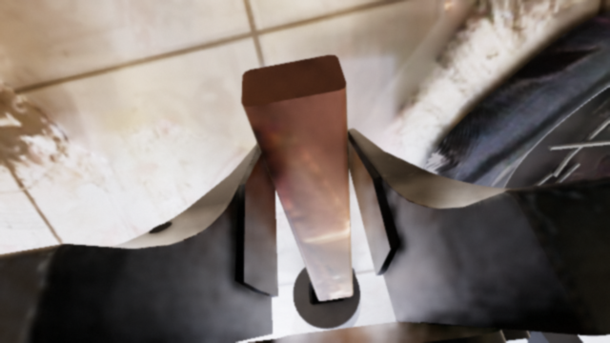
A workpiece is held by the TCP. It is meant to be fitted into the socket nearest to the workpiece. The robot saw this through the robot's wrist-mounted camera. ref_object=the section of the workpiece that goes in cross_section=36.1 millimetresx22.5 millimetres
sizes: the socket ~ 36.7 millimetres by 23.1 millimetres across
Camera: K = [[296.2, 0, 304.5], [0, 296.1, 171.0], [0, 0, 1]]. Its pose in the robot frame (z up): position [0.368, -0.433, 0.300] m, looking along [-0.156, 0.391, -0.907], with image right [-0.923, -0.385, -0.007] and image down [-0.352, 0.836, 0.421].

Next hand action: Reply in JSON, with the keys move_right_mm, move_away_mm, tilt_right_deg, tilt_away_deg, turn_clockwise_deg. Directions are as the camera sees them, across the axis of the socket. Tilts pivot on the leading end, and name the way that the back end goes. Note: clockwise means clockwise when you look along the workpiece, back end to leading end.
{"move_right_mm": -9.2, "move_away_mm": 3.1, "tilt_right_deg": -1, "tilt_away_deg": 1, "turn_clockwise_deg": 2}

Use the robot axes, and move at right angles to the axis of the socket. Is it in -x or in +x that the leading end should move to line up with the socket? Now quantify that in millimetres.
8.4 mm +x

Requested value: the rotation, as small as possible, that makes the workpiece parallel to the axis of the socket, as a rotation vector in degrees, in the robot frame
[0, 1, 1]

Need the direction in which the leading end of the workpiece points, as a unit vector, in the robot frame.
[-0.46, 0.76, -0.46]

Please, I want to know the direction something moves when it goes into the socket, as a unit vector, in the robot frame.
[-0.49, 0.75, -0.45]

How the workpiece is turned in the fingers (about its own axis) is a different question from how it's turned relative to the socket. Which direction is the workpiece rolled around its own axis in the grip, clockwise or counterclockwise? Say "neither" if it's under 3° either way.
neither
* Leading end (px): (333, 287)
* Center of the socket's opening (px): (325, 291)
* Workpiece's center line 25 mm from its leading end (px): (332, 279)
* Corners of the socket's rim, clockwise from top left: (307, 282), (341, 278), (344, 300), (309, 305)
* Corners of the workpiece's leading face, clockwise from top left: (315, 279), (349, 273), (353, 296), (318, 301)
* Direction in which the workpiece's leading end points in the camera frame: [0.14, 0.60, 0.79]
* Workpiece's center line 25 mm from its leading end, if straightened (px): (331, 279)
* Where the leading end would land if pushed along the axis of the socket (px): (335, 291)
